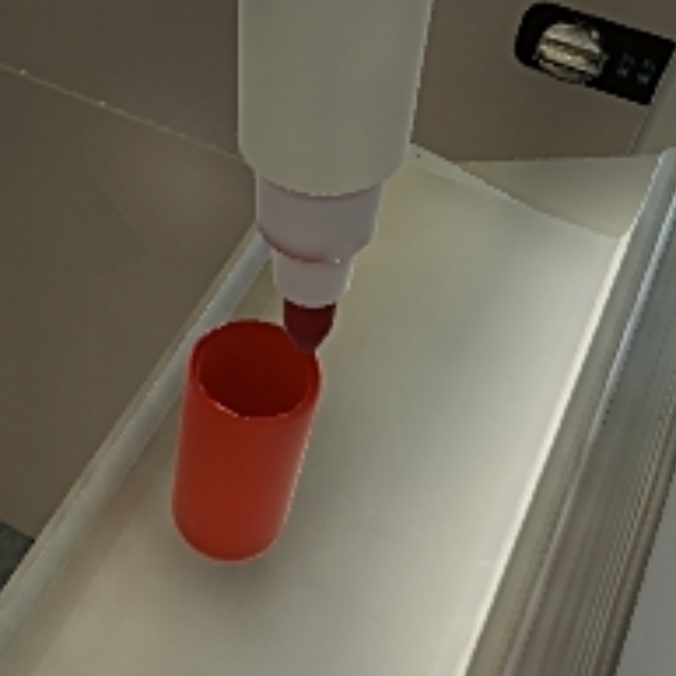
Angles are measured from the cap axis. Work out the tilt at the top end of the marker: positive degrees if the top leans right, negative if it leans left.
-4.4°

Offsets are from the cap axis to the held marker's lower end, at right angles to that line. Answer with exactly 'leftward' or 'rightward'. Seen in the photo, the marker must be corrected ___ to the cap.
leftward

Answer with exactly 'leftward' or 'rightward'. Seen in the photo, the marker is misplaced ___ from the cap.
rightward

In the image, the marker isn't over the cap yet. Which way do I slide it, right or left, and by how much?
Left, 4 mm
